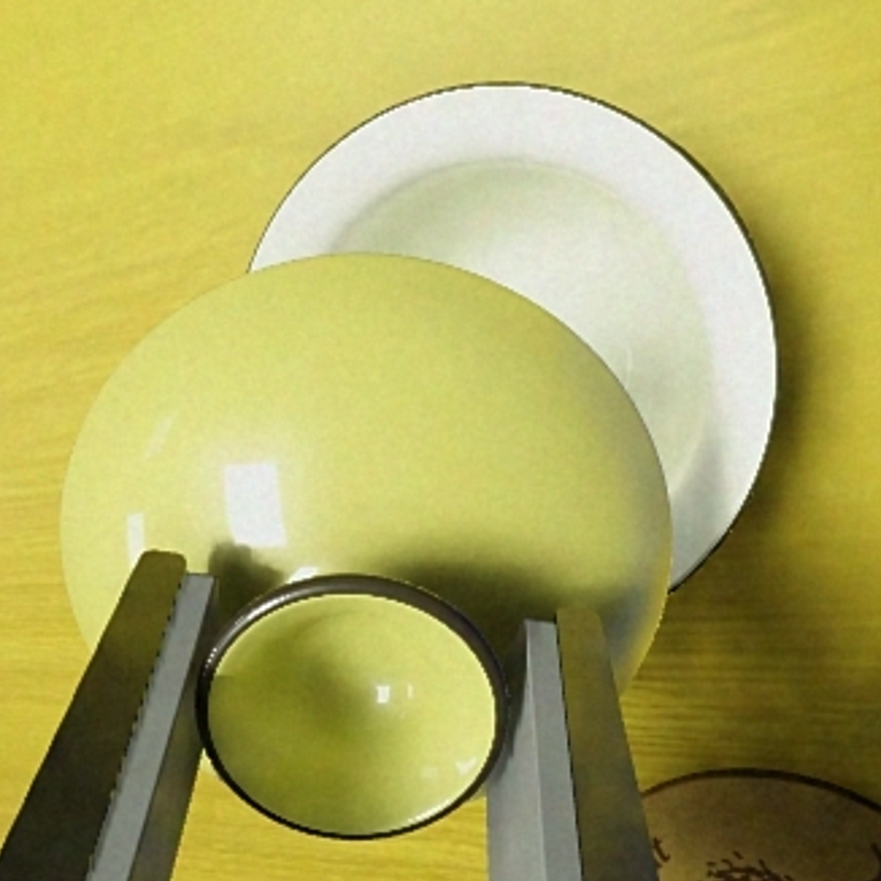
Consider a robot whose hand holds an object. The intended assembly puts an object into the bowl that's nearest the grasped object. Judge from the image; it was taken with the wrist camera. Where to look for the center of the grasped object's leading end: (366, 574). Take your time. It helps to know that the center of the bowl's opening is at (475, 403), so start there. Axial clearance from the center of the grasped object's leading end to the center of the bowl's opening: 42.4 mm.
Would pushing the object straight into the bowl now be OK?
Not yet. Swing the object's tail end 20° left, pivoting on its leading end. Move the object 2 mm right and 14 mm toward the top of the picture. Then slide it straight in.
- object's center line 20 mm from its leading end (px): (358, 655)
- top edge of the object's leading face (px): (361, 252)
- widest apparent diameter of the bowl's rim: 540 px
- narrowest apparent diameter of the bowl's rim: 517 px
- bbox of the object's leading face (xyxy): [64, 254, 669, 809]
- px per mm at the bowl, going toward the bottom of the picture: 6.1
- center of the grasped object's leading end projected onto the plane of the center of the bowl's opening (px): (458, 483)
